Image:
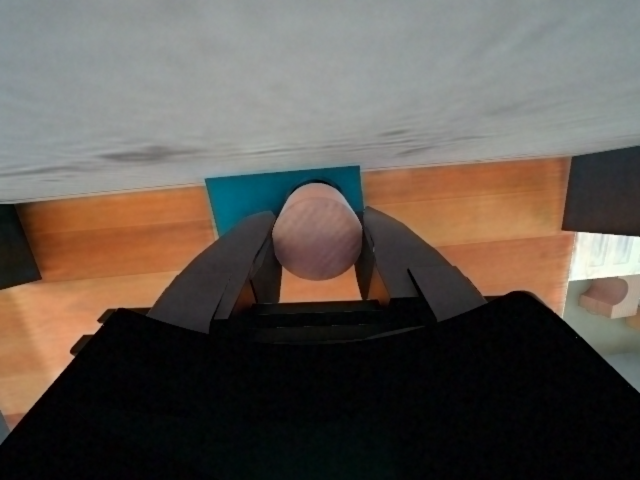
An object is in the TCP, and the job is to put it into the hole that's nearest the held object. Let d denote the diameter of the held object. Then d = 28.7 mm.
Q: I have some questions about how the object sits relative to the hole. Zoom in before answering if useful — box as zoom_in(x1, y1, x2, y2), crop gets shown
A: zoom_in(280, 130, 420, 270)
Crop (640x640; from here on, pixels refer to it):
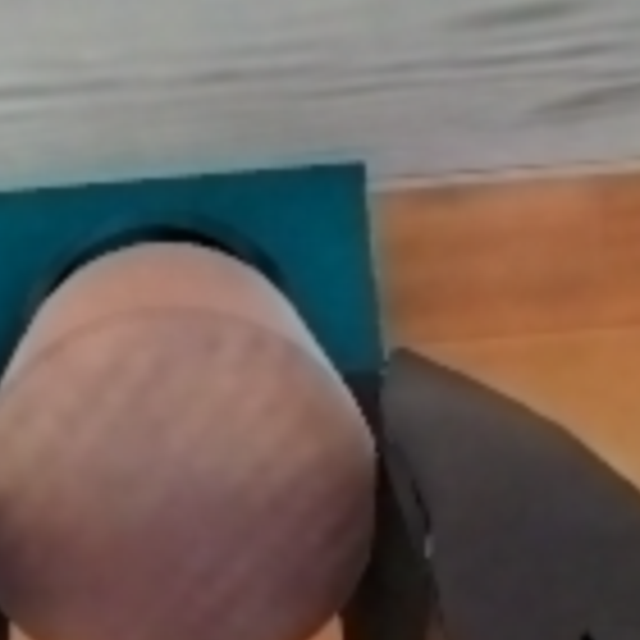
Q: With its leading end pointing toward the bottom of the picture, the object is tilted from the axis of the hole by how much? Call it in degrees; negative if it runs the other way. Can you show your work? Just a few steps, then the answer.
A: Leading end at (167, 394)
20 mm back along its center line: (171, 469)
If it were straight, that would be at (175, 416)
The difference has a component of 53.8 px toward the bottom of the picture
At about 13.05 px/mm, that's 53.8 / 13.05 = 4.1 mm
Its tail end leans asin(4.1 / 20) = 12° that way, so its leading end points toward the top of the picture
Final answer: -12
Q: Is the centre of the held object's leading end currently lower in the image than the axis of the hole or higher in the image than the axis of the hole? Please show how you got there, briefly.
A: Leading end at (167, 394), hole at (163, 361)
Gap along the axis ≈ 5.6 mm
Pushed straight in, it lands at (165, 390)
Its miss has a component of 28.8 px toward the bottom of the picture
Scale that way ≈ 9.93 px/mm
Offset = 28.8 / 9.93 = 2.9 mm
Final answer: lower
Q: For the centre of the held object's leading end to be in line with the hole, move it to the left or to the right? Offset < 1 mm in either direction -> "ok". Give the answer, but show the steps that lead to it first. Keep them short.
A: Leading end at (167, 394), hole at (163, 361)
Gap along the axis ≈ 5.6 mm
Pushed straight in, it lands at (165, 390)
Its miss has a component of 1.5 px to the right
Scale that way ≈ 9.86 px/mm
Offset = 1.5 / 9.86 = 0.2 mm
Final answer: ok
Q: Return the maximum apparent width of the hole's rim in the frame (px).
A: 296 px
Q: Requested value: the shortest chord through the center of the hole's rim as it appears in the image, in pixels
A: 292 px
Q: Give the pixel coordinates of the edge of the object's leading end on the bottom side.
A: (167, 530)
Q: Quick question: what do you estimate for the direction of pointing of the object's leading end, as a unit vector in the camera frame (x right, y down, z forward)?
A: [-0.03, -0.39, 0.92]
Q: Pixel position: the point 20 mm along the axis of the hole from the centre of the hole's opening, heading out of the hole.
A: (170, 373)
